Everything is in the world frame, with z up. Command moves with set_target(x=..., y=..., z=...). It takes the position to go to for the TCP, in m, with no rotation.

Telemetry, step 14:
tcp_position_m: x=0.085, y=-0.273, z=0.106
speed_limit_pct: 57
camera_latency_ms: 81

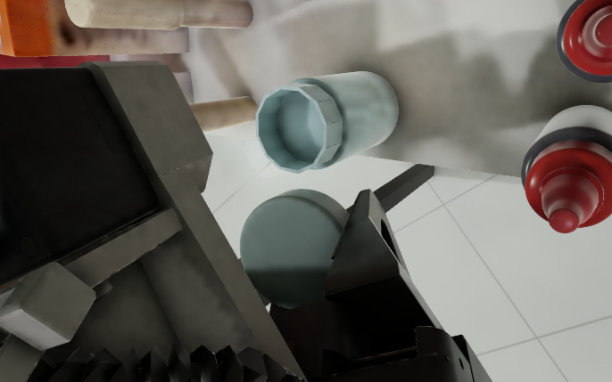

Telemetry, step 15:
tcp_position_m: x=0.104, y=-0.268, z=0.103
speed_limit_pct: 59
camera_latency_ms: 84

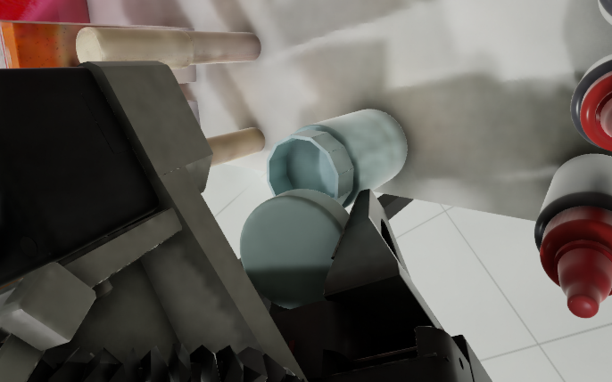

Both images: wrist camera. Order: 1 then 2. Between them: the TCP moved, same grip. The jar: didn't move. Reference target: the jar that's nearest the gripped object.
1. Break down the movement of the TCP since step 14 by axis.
x=0.019, y=0.005, z=-0.003
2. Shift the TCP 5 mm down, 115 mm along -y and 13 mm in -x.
set_target(x=0.091, y=-0.383, z=0.098)
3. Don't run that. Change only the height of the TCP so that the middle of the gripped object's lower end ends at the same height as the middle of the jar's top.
set_target(x=0.104, y=-0.268, z=0.090)
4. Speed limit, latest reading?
59%
